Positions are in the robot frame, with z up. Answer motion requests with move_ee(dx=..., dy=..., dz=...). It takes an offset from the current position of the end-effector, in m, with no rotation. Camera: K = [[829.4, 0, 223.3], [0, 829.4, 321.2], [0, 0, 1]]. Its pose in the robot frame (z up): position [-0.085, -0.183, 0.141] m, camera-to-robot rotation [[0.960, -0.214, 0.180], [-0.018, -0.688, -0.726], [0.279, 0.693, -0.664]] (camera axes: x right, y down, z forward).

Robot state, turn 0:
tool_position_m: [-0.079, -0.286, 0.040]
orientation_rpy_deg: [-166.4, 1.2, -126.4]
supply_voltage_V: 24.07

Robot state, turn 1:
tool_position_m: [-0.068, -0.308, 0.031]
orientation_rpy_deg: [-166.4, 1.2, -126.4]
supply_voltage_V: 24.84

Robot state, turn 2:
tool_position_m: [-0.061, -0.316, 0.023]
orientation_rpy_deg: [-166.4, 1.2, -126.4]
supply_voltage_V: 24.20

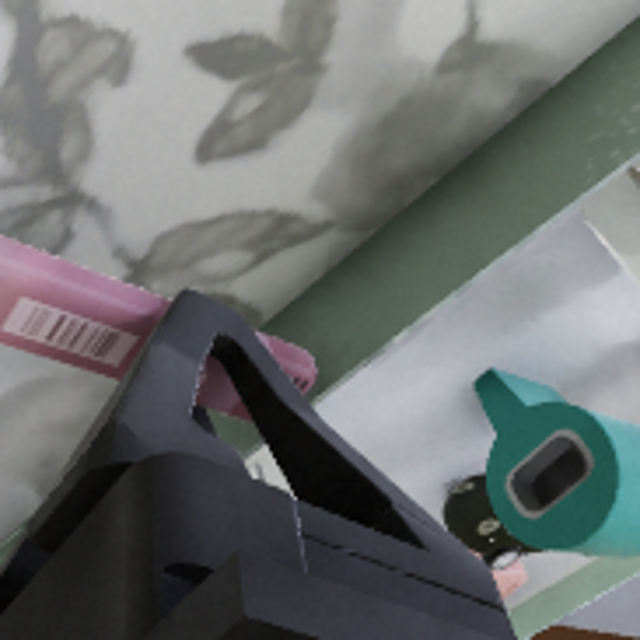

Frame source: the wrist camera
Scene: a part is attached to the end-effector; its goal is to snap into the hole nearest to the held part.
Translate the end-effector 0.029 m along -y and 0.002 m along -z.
move_ee(dx=0.000, dy=-0.029, dz=-0.002)
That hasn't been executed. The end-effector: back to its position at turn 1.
move_ee(dx=-0.007, dy=0.008, dz=0.008)
